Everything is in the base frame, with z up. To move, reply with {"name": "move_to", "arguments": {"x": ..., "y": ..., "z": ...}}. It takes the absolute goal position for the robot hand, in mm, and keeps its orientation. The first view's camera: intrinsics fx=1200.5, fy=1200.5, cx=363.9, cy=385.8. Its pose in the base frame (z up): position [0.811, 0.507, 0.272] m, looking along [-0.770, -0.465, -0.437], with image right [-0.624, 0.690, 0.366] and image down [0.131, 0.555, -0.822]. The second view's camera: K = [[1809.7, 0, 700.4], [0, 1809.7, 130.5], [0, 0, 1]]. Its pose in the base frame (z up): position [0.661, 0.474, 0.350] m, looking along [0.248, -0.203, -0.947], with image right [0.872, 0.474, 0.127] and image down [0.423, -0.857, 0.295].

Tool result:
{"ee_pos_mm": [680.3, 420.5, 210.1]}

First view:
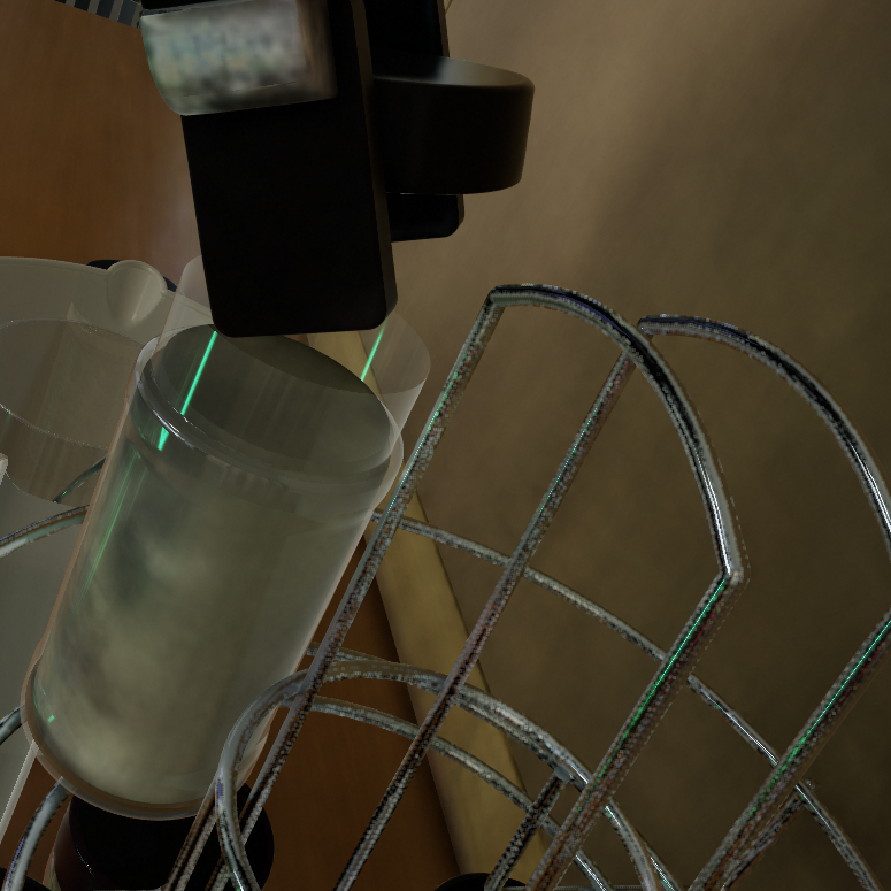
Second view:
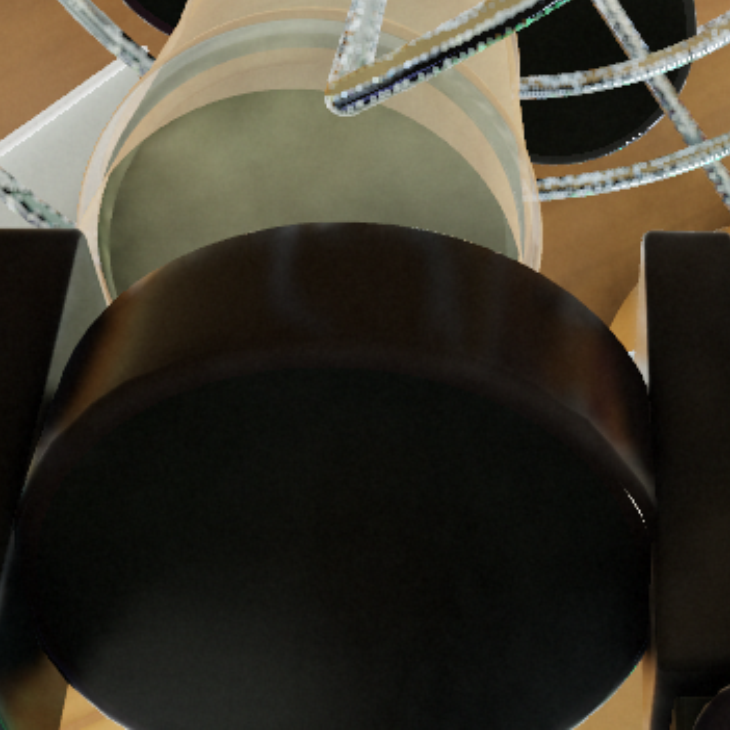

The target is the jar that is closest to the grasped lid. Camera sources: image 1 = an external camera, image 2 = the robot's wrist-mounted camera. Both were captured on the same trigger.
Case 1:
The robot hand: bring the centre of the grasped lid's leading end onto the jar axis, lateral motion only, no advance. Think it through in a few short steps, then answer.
Now at [680.3, 420.5, 210.1]
Move by [-6.6, -2.0, 0.0]
x: 680.3 - 6.6 = 673.7
y: 420.5 - 2.0 = 418.5
z: 210.1 + 0.0 = 210.1
Answer: {"name": "move_to", "arguments": {"x": 673.7, "y": 418.5, "z": 210.1}}
